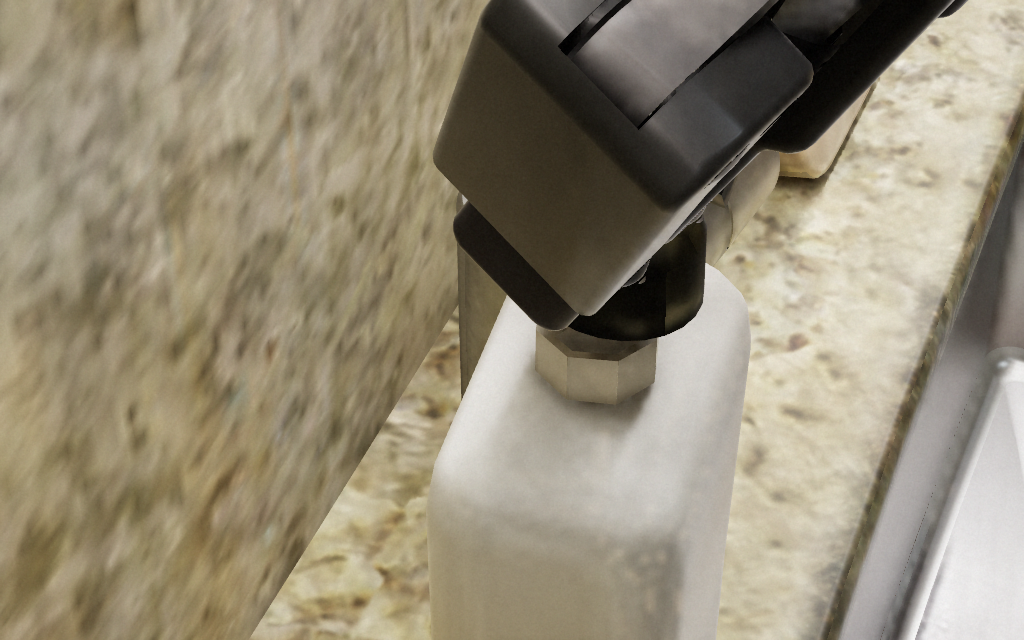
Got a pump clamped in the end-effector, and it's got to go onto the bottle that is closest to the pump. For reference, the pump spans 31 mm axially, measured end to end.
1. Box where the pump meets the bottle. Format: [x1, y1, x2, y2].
[500, 140, 750, 390]
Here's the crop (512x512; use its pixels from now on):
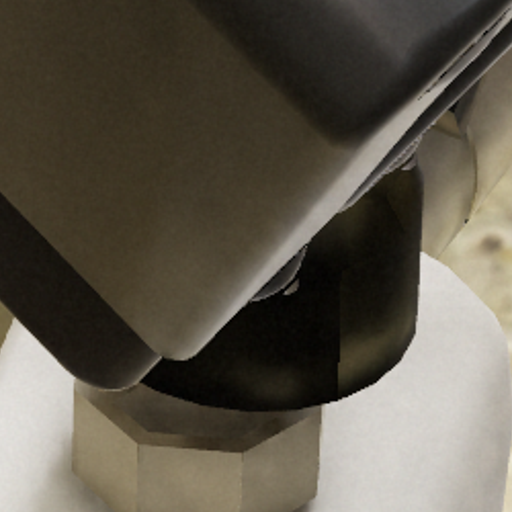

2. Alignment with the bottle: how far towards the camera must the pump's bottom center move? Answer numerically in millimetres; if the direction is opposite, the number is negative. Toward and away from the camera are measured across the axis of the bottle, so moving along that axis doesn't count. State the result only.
-1

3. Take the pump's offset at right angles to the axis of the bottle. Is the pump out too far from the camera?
No

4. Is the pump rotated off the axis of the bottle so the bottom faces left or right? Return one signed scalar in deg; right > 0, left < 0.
1
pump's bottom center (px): x=242, y=305
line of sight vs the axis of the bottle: 47°
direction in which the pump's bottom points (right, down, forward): [0.02, 0.75, 0.66]
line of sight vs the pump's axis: 49°
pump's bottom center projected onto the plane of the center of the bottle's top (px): x=239, y=375
